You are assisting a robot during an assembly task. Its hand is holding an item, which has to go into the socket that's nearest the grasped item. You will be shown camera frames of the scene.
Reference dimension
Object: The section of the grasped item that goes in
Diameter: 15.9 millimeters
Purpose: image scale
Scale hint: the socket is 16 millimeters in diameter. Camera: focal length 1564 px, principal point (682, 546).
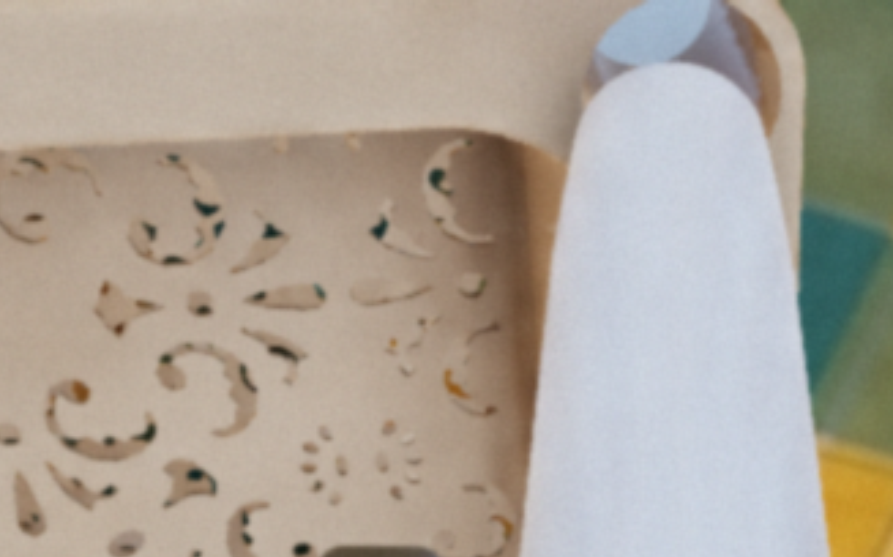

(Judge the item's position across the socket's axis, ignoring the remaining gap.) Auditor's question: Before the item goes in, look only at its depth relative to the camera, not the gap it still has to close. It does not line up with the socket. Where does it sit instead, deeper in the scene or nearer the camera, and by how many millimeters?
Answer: Deeper in the scene, 1.6 mm

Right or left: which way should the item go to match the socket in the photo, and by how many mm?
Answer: Right, 2.3 mm

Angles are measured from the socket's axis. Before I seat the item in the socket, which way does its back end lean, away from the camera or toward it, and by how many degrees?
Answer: Away from the camera, by 6 degrees.

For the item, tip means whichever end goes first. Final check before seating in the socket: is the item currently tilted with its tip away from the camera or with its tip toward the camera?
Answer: It is tilted with its tip 6° toward the camera.

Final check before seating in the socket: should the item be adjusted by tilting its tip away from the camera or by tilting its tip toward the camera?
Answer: It should be adjusted by tilting its tip 6° away from the camera.

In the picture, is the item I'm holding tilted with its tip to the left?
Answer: No

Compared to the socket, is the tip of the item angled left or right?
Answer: Right.

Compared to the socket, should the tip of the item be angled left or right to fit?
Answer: Left.
